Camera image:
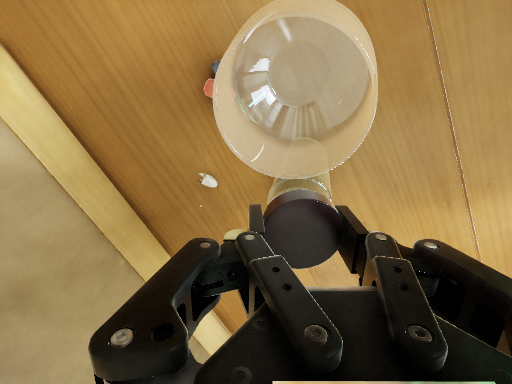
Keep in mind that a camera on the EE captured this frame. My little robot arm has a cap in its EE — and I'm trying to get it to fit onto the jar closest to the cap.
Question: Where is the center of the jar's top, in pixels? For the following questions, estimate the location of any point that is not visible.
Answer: [298, 214]
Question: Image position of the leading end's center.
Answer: [298, 224]
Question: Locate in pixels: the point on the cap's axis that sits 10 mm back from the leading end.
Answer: [301, 234]
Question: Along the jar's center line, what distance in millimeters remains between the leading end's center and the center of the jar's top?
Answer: 13.9 mm
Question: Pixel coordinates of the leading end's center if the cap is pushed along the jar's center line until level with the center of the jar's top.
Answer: [299, 211]
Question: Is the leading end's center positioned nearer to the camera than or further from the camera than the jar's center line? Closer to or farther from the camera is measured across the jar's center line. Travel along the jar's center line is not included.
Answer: nearer
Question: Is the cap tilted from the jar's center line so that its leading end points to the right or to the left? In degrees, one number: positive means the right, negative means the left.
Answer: -11.4
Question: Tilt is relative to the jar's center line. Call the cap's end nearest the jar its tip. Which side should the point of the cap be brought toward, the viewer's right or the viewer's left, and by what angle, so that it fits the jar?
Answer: The viewer's right, 11.4°
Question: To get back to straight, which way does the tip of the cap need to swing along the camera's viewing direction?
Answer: Toward the camera
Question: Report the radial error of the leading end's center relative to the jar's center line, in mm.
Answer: 2.7 mm
